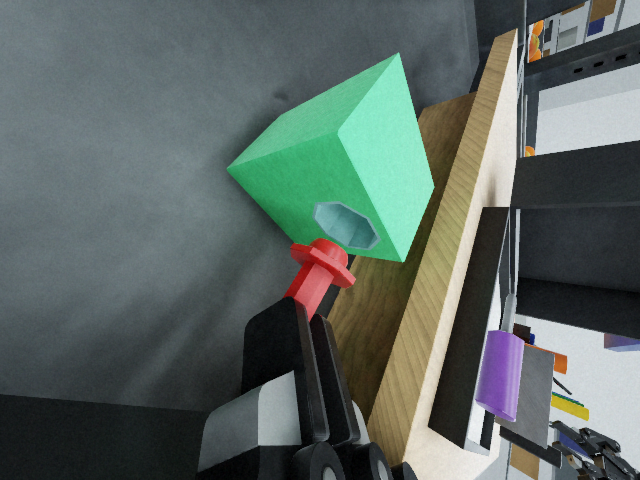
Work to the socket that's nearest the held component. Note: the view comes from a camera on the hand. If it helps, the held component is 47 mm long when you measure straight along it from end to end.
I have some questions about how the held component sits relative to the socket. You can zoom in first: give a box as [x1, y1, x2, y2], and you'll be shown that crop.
[230, 140, 430, 340]
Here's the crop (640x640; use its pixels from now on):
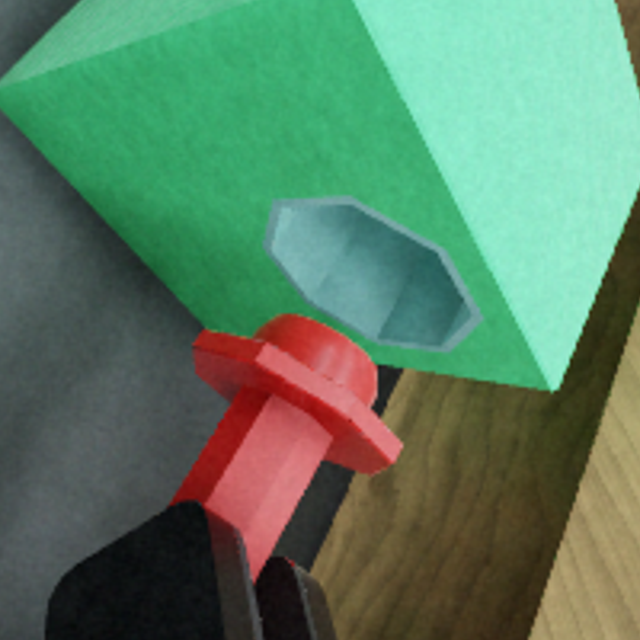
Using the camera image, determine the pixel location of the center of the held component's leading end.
(325, 347)
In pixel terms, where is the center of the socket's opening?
(365, 280)
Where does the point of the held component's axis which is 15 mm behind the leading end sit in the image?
(268, 444)
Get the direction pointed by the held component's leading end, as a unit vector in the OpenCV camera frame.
[0.49, -0.80, 0.34]
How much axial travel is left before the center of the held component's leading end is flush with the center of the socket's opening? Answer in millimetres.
13 mm
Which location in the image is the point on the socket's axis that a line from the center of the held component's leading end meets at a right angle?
(321, 354)
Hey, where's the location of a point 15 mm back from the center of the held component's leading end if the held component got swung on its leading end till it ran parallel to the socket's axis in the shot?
(269, 443)
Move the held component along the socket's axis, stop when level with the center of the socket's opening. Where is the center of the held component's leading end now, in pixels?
(369, 271)
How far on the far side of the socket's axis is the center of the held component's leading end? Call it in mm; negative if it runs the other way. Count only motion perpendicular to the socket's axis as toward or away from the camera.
-3
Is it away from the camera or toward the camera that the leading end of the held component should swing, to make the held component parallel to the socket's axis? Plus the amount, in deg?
4° away
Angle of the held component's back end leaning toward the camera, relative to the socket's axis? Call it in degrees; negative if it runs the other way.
-4
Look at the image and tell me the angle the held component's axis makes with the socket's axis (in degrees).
4
